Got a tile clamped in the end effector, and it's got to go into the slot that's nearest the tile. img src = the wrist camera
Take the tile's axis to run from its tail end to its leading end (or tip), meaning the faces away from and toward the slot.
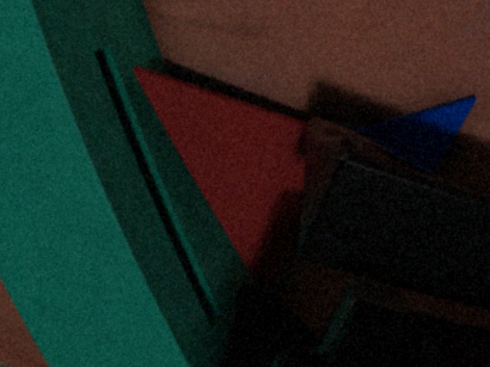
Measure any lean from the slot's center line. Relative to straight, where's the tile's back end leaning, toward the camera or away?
It's leaning away from the camera.
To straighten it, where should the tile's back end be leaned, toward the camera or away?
It should be leaned toward the camera.
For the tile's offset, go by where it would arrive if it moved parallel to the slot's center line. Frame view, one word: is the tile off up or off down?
down
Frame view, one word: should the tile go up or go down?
up
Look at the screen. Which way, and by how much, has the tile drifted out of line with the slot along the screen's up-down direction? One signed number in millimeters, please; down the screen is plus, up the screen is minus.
+2 mm
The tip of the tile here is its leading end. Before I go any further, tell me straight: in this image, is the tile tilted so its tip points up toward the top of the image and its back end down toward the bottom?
No
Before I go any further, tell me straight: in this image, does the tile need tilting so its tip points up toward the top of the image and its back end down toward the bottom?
Yes
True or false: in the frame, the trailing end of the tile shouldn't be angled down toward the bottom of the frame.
False
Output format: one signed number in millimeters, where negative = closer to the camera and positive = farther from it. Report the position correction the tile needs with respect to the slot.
-12
